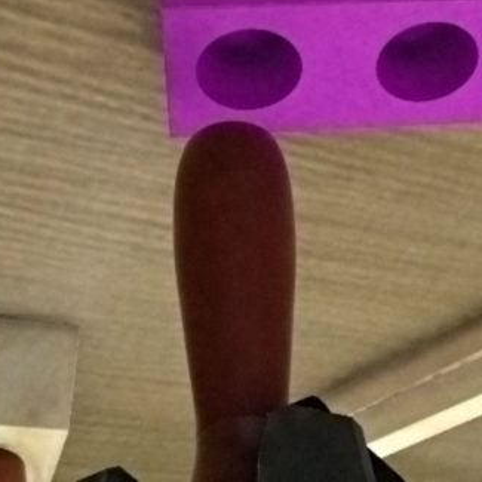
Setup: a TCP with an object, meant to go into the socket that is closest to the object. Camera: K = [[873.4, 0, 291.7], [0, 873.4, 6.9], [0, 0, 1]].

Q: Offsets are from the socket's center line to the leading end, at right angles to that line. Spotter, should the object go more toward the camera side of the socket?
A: Yes

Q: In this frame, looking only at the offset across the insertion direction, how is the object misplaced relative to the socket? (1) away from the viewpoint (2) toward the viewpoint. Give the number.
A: 1

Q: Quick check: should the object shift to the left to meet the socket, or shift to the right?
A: It should shift to the right.
